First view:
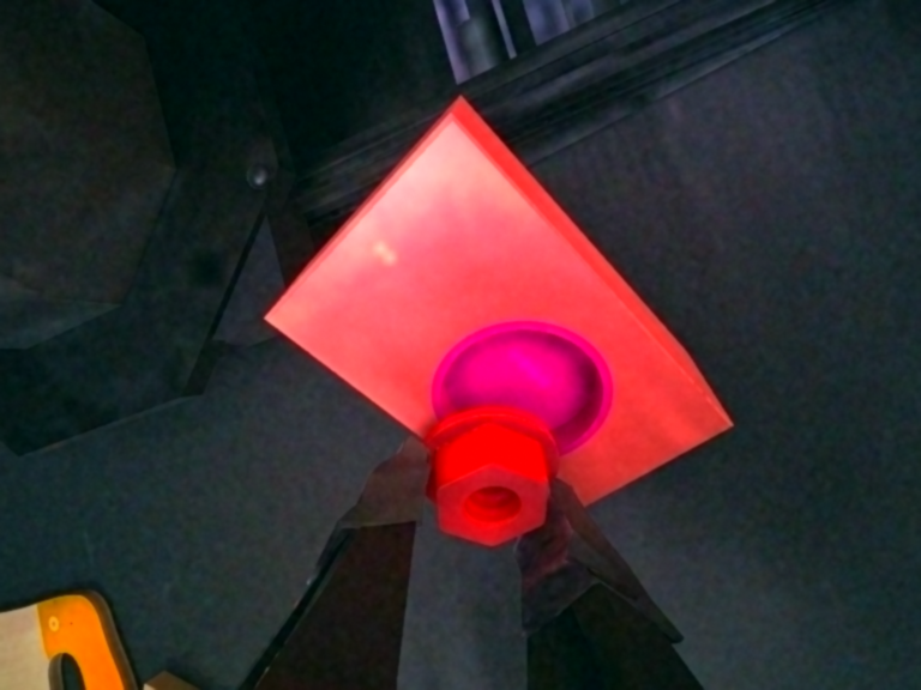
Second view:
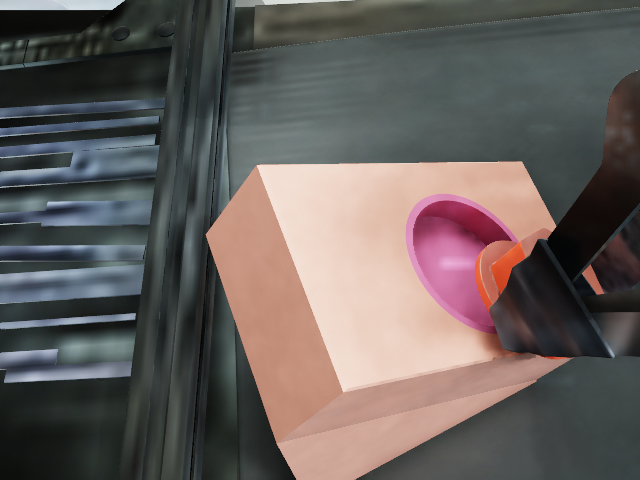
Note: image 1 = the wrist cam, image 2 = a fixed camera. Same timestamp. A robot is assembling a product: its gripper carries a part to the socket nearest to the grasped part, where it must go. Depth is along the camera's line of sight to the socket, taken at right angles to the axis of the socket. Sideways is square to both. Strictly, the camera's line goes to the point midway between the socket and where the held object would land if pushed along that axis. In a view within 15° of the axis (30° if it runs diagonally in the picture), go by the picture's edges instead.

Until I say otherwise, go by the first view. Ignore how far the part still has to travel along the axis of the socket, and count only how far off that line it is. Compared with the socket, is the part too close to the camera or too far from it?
Too far
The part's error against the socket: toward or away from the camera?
Away
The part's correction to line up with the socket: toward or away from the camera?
Toward
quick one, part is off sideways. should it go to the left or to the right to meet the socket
to the right
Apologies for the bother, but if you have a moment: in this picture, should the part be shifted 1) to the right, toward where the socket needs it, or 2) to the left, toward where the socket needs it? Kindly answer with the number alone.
1
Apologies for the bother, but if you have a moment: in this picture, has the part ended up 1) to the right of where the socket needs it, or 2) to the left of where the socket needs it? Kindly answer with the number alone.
2
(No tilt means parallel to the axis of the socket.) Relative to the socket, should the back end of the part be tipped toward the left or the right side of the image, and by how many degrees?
Toward the left side, 6 degrees
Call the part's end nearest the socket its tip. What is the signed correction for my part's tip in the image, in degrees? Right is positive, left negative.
6°
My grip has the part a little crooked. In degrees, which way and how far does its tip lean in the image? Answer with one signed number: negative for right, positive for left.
6°
